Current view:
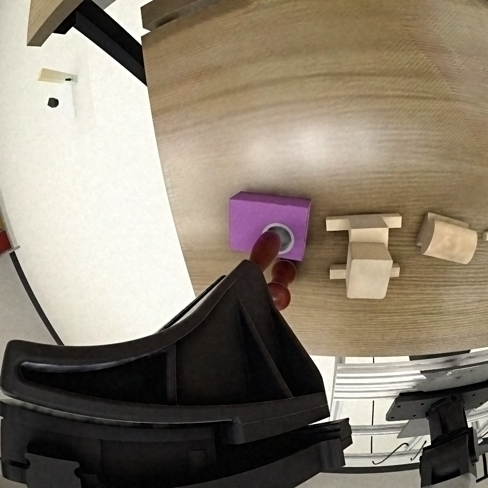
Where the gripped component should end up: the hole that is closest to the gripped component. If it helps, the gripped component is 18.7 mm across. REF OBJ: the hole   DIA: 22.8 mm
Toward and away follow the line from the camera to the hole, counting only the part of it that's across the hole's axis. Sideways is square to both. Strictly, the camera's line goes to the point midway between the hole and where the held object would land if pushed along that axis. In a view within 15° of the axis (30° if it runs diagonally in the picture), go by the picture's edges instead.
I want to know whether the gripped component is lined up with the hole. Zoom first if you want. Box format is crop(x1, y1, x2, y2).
crop(240, 190, 340, 290)
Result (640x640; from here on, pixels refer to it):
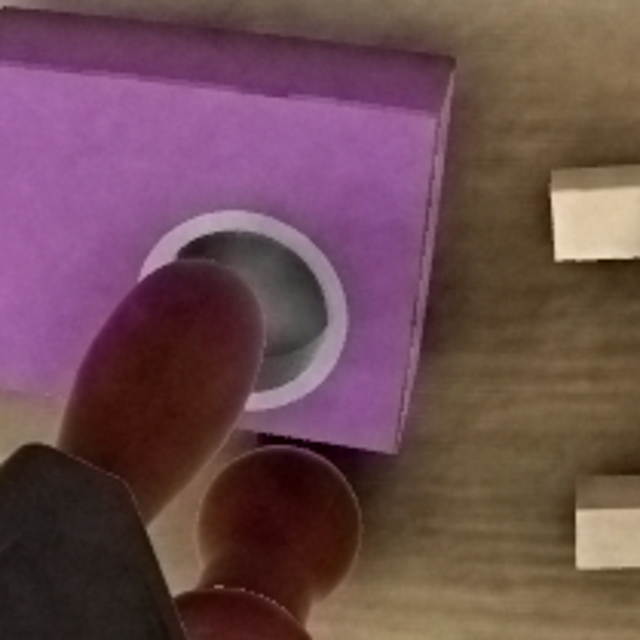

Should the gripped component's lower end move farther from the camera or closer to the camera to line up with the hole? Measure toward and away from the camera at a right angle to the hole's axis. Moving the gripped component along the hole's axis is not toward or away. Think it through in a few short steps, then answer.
Leading end at (200, 318), hole at (240, 313)
Gap along the axis ≈ 8.6 mm
Pushed straight in, it lands at (215, 291)
Its miss has a component of 7.3 px closer to the camera
Scale that way ≈ 7.01 px/mm
Offset = 7.3 / 7.01 = 1.0 mm
Answer: farther

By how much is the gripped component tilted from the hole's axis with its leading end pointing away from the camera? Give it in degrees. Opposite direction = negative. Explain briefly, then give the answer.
Leading end at (200, 318)
30 mm back along its center line: (138, 429)
If it were straight, that would be at (138, 427)
The difference has a component of 1.3 px farther from the camera
At about 8.01 px/mm, that's 1.3 / 8.01 = 0.2 mm
Its back end leans asin(0.2 / 30) = 0° that way
Answer: 0

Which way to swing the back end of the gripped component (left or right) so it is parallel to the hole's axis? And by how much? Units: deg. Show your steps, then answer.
Leading end at (200, 318)
30 mm back along its center line: (138, 429)
If it were straight, that would be at (138, 427)
The difference has a component of 0.2 px right
At about 9.39 px/mm, that's 0.2 / 9.39 = 0.0 mm
Its back end leans asin(0.0 / 30) = 0° that way
Answer: 0°

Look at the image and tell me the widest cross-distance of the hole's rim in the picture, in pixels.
176

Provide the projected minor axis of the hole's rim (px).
158

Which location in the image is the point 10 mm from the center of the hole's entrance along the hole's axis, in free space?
(223, 344)

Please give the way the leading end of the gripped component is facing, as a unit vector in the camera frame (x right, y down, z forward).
[0.32, -0.41, 0.85]

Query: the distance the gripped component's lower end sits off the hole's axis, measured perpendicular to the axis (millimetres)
4.2
